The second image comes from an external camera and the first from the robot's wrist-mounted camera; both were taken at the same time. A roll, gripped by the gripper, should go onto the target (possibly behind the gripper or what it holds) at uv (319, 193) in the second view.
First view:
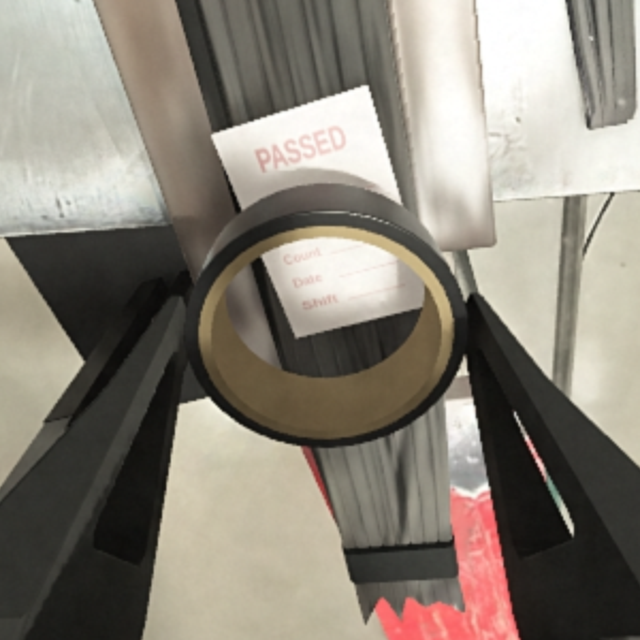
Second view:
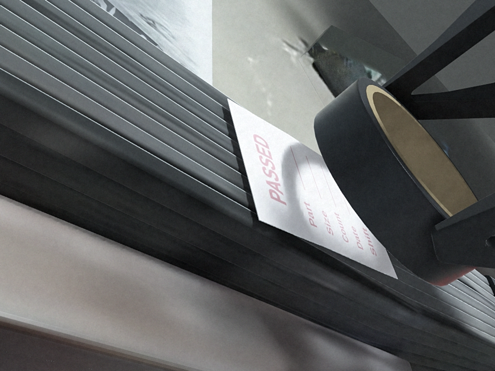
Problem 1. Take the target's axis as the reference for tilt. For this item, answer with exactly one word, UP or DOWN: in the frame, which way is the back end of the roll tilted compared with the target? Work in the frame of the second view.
UP
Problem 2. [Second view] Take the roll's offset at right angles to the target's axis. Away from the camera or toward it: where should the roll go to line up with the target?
Toward it
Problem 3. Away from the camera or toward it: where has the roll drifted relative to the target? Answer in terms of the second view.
Away from it
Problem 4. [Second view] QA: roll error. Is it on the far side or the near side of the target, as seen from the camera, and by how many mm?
Far side, 11 mm
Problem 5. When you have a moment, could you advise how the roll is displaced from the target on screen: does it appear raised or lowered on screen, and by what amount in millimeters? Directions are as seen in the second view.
Lowered, 14 mm
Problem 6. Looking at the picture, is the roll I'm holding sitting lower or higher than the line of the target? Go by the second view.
lower
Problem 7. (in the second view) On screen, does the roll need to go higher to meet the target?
Yes
